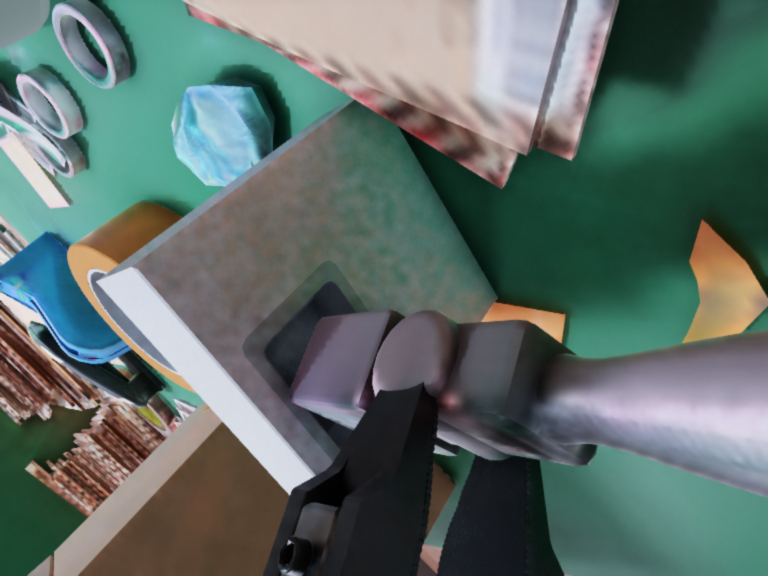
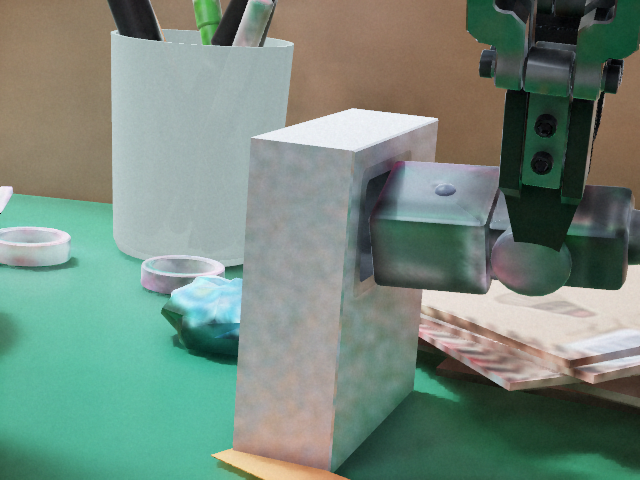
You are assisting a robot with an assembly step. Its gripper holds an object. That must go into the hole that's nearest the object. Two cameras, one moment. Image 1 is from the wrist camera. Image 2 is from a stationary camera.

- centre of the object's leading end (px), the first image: (348,380)
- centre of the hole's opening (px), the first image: (338,365)
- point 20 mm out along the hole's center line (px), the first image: (388,366)
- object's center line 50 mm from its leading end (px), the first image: (490,388)
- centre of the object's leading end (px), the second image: (383,221)
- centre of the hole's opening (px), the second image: (383,221)
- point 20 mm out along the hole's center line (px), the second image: (452,231)
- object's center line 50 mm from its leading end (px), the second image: (565,235)
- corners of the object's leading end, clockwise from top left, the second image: (394,158), (399,225), (372,286), (366,217)
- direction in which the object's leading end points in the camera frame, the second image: [-0.95, -0.08, 0.29]
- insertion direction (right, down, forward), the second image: [-0.93, -0.14, 0.33]
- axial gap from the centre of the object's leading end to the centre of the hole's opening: 1.3 mm
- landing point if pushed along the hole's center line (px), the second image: (379,220)
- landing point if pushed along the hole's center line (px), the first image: (345,380)

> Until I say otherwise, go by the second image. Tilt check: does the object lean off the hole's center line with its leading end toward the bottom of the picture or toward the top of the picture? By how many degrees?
down, 4 deg

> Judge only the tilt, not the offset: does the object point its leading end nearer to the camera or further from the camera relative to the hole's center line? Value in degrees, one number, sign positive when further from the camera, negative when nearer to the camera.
-2

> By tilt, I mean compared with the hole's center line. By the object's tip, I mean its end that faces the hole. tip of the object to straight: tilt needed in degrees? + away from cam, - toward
+2°

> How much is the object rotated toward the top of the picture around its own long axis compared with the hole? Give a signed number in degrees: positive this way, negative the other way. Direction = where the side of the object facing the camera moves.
-22

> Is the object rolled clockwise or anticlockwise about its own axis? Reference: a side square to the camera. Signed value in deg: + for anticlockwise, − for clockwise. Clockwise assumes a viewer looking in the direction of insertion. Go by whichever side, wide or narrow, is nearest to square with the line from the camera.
34

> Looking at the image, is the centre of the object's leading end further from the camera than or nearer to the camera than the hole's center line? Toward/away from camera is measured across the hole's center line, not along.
nearer

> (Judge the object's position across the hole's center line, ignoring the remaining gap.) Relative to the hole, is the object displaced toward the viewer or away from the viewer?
Toward the viewer

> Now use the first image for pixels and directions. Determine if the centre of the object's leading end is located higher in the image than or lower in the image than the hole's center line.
lower

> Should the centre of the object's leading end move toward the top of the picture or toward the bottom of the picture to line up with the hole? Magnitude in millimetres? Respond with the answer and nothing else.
up, 3.8 mm

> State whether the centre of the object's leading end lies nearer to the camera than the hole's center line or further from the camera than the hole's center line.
further
